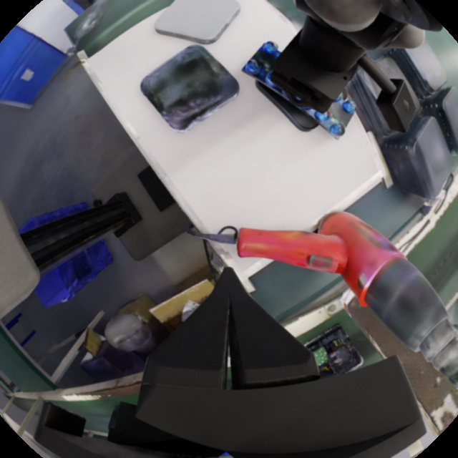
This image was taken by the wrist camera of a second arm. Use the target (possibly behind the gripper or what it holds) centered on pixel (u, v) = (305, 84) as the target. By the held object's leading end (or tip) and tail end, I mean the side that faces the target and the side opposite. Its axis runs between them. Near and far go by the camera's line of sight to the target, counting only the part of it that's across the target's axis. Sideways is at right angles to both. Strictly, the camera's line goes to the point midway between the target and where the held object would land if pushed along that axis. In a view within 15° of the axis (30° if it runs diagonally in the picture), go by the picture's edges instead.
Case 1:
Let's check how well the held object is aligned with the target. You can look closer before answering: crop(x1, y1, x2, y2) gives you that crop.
crop(190, 0, 370, 180)
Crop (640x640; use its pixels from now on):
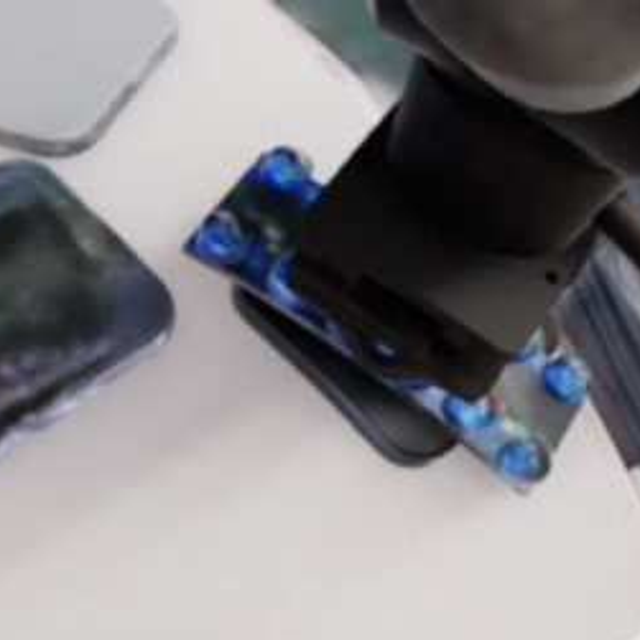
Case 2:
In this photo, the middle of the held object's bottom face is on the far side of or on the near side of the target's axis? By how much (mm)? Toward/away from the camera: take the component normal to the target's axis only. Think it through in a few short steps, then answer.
Leading end at (399, 316), target at (411, 299)
Gap along the axis ≈ 8.9 mm
Pushed straight on, it lands at (392, 324)
Its miss has a component of 31.5 px to the near side
Scale that way ≈ 1.85 px/mm
Offset = 31.5 / 1.85 = 17.0 mm
Answer: near side, 17.0 mm
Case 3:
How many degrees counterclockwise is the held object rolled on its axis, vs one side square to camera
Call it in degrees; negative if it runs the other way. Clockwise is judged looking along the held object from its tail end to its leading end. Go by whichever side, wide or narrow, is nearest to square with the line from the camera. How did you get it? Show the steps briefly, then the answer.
Across its leading end, its midline runs from (222, 202) to (552, 445)
Square to the camera, that would run from (244, 182) to (535, 468)
So it's rolled about 10° counterclockwise
Answer: 10
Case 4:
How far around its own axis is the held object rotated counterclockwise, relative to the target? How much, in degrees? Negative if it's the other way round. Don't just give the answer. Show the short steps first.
Across its leading end, its midline runs from (222, 202) to (552, 445)
Matched to the target, that would run from (249, 178) to (532, 472)
So it's rolled about 12° counterclockwise
Answer: 12
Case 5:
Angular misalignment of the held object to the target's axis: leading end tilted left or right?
left
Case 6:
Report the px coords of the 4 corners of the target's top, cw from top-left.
(217, 277), (393, 153), (573, 336), (421, 477)
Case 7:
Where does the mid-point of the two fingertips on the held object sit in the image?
(411, 312)
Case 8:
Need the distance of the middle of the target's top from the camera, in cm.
33.6 cm
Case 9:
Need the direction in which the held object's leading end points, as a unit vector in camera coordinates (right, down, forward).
[-0.04, -0.29, 0.96]
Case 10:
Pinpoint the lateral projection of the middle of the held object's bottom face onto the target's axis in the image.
(419, 291)
